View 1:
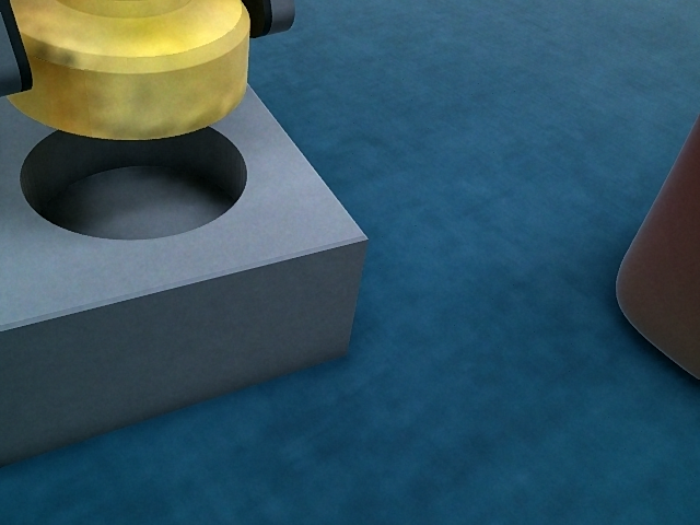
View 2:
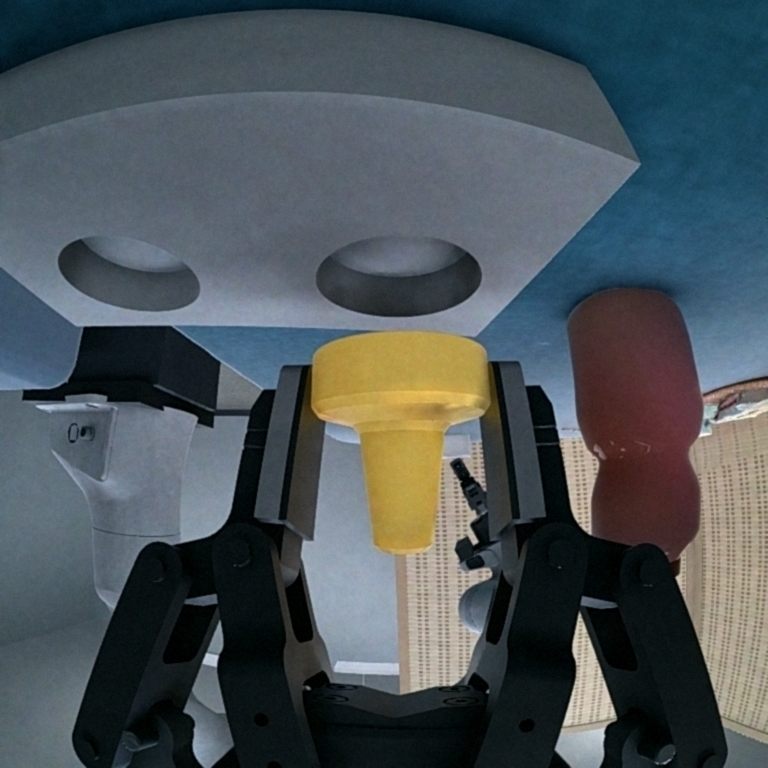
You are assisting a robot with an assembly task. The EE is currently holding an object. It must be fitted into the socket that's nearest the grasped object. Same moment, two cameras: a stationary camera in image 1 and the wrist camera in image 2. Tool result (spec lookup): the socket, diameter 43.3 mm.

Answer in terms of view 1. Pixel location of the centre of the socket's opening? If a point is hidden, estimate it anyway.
[138, 168]
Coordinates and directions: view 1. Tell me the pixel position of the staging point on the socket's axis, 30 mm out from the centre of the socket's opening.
[124, 23]
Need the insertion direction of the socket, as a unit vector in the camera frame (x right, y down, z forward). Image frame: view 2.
[0.00, -0.97, 0.25]
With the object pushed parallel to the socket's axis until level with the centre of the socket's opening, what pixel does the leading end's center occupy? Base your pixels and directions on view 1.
[137, 169]
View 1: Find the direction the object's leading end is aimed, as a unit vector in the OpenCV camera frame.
[-0.16, 0.70, 0.69]
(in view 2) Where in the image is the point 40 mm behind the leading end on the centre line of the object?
[402, 526]
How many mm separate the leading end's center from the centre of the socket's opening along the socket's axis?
20.3 mm
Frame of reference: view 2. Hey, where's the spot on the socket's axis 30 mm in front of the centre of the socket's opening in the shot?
[401, 397]
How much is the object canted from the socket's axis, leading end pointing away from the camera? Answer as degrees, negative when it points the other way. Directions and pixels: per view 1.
3
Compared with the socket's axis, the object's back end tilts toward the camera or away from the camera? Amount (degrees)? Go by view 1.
Toward, 3 degrees
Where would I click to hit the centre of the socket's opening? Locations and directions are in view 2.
[399, 283]
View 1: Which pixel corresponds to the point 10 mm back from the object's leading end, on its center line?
[125, 23]
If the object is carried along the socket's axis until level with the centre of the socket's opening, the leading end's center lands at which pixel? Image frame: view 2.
[398, 283]
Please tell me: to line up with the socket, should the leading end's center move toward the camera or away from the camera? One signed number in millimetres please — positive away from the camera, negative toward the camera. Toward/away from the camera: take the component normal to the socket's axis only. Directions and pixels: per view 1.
0.3
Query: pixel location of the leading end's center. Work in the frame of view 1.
[129, 76]
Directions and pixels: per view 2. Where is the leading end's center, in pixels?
[400, 357]
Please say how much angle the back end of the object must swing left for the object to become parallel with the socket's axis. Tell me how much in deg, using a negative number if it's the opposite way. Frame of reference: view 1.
1
